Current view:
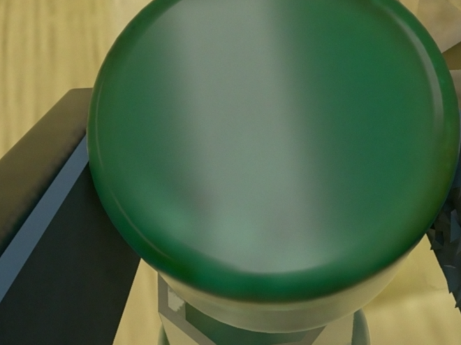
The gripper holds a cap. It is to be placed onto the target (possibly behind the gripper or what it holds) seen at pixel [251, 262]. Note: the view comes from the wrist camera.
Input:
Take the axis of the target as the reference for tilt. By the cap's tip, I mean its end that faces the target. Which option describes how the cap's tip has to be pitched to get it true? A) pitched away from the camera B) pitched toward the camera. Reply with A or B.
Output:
B

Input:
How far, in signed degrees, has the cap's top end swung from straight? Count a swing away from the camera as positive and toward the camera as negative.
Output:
-17°

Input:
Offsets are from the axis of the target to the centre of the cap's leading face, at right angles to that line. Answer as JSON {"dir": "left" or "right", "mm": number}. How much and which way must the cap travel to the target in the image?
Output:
{"dir": "left", "mm": 4.2}
